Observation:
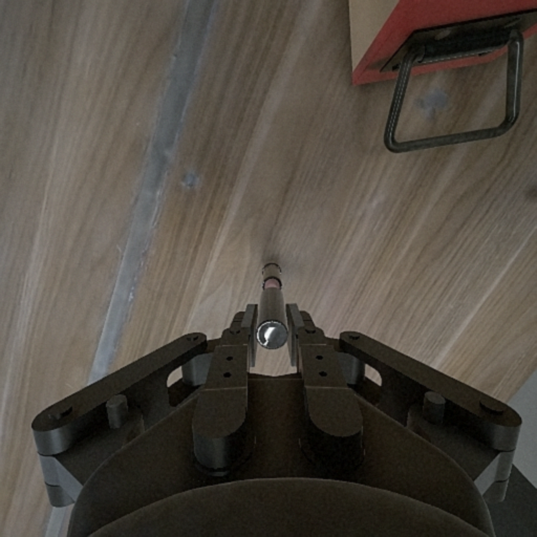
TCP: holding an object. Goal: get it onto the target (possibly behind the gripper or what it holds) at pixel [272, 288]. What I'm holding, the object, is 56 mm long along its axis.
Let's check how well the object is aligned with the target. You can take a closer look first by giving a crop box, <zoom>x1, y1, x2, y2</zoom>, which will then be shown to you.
<zoom>200, 240, 310, 350</zoom>
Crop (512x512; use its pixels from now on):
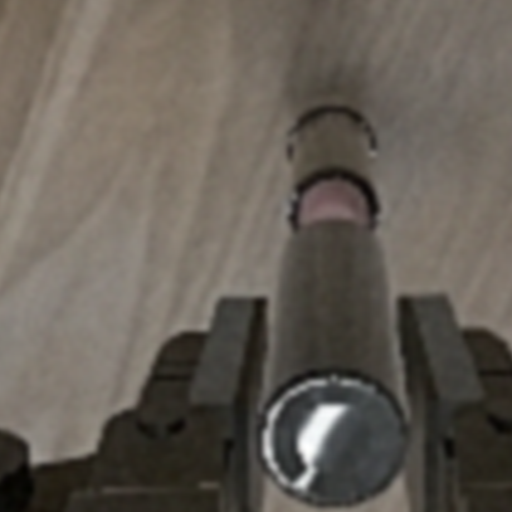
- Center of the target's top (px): (334, 225)
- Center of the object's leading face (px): (334, 270)
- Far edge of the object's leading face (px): (335, 322)
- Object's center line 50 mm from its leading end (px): (334, 416)
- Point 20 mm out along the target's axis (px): (335, 270)
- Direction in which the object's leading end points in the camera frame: [0.02, -0.24, 0.97]
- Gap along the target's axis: 2.2 mm
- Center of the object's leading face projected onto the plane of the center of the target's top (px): (334, 265)
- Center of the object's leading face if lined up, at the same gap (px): (334, 230)
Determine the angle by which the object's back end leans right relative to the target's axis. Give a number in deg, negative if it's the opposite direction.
-1
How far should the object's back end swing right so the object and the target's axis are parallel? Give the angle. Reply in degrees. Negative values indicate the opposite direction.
1
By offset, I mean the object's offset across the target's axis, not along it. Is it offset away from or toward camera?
Away
